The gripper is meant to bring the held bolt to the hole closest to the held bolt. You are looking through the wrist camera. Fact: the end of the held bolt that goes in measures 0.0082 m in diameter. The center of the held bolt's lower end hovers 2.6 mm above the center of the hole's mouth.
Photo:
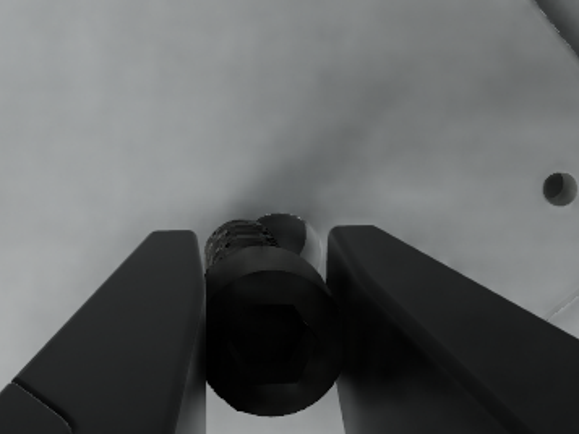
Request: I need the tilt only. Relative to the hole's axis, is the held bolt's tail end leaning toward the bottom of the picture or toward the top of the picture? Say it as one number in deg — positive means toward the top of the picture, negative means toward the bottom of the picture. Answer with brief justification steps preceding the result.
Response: Leading end at (241, 255)
20 mm back along its center line: (261, 313)
If it were straight, that would be at (262, 308)
The difference has a component of 4.7 px toward the bottom of the picture
At about 10.97 px/mm, that's 4.7 / 10.97 = 0.4 mm
Its tail end leans asin(0.4 / 20) = 1° that way, so its leading end points toward the top of the picture
Answer: -1

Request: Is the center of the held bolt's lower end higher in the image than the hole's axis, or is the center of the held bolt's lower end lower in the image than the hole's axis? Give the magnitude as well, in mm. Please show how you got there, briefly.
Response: Leading end at (241, 255), hole at (279, 254)
Gap along the axis ≈ 2.6 mm
Pushed straight in, it lands at (238, 249)
Its miss has a component of 4.4 px toward the top of the picture
Scale that way ≈ 9.06 px/mm
Offset = 4.4 / 9.06 = 0.5 mm
Answer: higher, 0.5 mm

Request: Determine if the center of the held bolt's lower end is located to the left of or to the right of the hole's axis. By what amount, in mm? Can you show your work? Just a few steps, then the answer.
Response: Leading end at (241, 255), hole at (279, 254)
Gap along the axis ≈ 2.6 mm
Pushed straight in, it lands at (238, 249)
Its miss has a component of 41.2 px to the left
Scale that way ≈ 9.09 px/mm
Offset = 41.2 / 9.09 = 4.5 mm
Answer: left, 4.5 mm
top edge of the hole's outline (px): (279, 213)
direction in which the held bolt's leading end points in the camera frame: [0.00, -0.03, 1.00]
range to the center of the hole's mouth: 13.4 cm
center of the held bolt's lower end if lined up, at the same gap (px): (283, 259)
